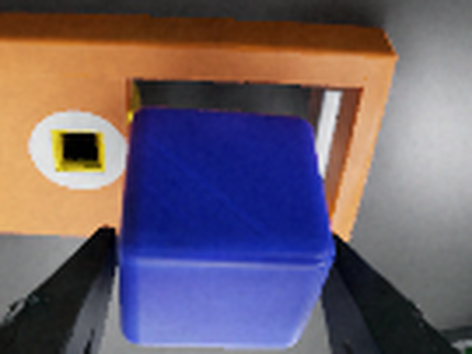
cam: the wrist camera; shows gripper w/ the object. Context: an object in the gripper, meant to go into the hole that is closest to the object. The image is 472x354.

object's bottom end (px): (215, 163)
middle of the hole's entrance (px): (238, 157)
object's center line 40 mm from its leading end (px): (220, 308)
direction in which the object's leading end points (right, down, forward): [-0.05, -0.68, 0.73]
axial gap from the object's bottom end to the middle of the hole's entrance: 5.0 mm
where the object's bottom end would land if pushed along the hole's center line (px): (214, 150)
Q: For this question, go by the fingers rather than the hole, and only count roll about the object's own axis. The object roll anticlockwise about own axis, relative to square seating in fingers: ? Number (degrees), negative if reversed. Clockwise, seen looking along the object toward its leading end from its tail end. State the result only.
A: -3
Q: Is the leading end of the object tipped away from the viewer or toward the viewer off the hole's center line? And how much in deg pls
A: toward, 7°
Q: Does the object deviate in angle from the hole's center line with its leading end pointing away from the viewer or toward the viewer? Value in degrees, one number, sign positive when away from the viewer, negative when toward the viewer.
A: -7
